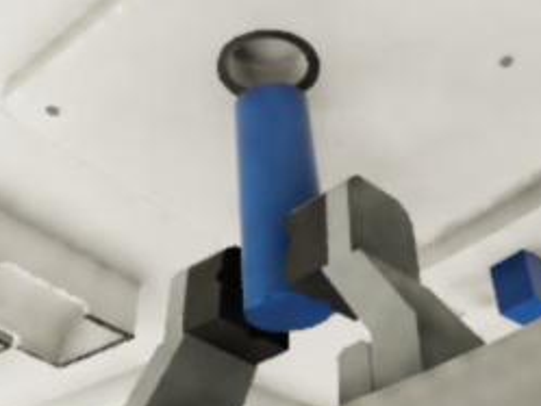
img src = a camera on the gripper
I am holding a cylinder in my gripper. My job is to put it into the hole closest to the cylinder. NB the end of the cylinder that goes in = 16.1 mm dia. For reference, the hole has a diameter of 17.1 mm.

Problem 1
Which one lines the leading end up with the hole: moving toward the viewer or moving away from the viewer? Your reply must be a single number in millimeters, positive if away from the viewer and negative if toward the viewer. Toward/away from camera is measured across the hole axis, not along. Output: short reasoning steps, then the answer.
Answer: Leading end at (271, 105), hole at (267, 67)
Gap along the axis ≈ 5.8 mm
Pushed straight in, it lands at (270, 86)
Its miss has a component of 18.8 px away from the viewer
Scale that way ≈ 3.29 px/mm
Offset = 18.8 / 3.29 = 5.7 mm
Answer: -5.7
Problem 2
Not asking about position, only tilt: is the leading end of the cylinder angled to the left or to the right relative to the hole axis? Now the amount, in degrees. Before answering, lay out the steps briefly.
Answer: Leading end at (271, 105)
30 mm back along its center line: (283, 223)
If it were straight, that would be at (273, 218)
The difference has a component of 10.6 px to the right
At about 5.37 px/mm, that's 10.6 / 5.37 = 2.0 mm
Its tail end leans asin(2.0 / 30) = 4° that way, so its leading end points to the left
Answer: Left, 4°
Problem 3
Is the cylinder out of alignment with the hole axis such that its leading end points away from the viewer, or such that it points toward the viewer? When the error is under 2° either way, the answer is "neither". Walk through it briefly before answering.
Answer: If it were straight, the cylinder would be seen about 46° from end-on
It's seen about 50° from end-on
Its tail end leans 50 - 46 = 4° away from the viewer, so its leading end points toward the viewer
Answer: Toward
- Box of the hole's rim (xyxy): [227, 38, 307, 95]
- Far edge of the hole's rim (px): (268, 95)
